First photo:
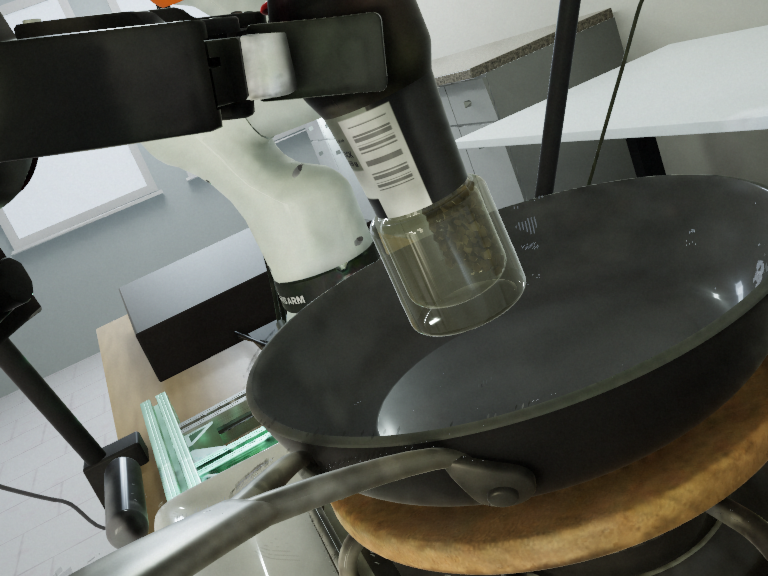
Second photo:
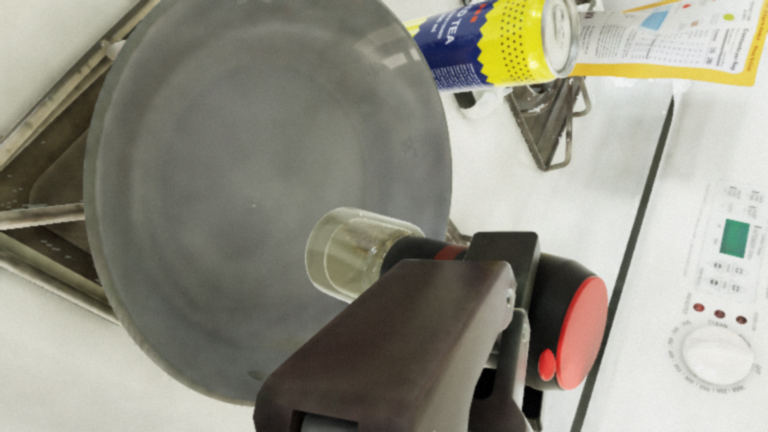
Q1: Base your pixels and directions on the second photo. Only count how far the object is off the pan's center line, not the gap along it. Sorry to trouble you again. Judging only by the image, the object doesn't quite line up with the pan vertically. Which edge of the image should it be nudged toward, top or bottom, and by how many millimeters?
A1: Top, 27.0 mm
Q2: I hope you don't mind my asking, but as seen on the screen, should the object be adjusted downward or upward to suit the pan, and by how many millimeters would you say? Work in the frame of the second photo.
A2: Upward, 27.0 mm
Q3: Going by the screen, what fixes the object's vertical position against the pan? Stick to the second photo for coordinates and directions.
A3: Bring it higher
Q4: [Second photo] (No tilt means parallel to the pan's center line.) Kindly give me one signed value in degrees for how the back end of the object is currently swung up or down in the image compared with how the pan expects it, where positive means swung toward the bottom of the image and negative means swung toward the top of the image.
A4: +5°
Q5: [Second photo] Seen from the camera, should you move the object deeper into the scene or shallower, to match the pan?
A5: Shallower
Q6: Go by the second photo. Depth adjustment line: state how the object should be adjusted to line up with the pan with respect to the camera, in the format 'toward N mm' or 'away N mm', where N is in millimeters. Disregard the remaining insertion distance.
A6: toward 6.7 mm
